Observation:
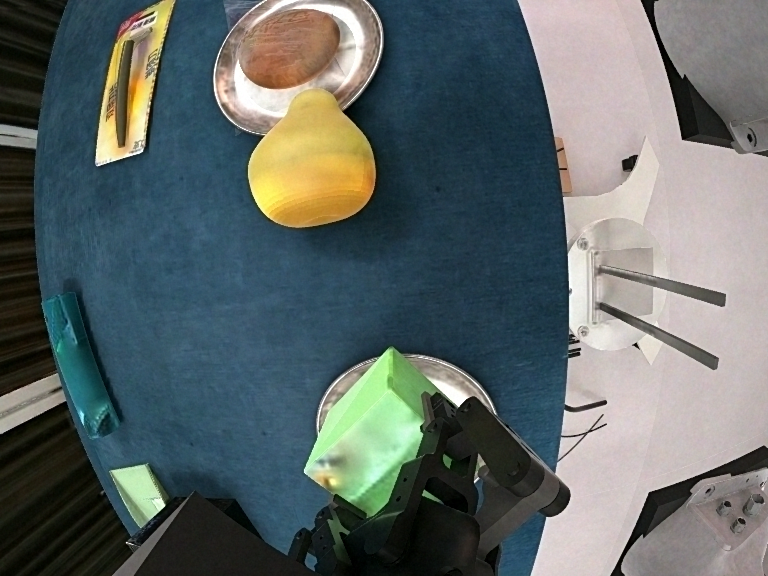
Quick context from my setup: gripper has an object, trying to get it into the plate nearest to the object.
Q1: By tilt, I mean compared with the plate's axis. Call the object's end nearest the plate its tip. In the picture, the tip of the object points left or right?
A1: left

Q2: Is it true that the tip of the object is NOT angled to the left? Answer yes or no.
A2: no

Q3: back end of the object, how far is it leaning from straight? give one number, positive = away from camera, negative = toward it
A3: -1.6°

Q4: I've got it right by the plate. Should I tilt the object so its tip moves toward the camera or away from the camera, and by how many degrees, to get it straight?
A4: Tip toward the camera, 1.6°

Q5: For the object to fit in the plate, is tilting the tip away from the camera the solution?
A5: No

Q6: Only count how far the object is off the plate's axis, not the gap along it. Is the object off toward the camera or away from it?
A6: toward

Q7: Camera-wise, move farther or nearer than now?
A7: Farther

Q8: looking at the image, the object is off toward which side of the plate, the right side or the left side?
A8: the left side

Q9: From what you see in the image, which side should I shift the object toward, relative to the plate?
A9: The right

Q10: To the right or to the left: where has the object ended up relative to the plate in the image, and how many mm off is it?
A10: To the left, 12.1 mm
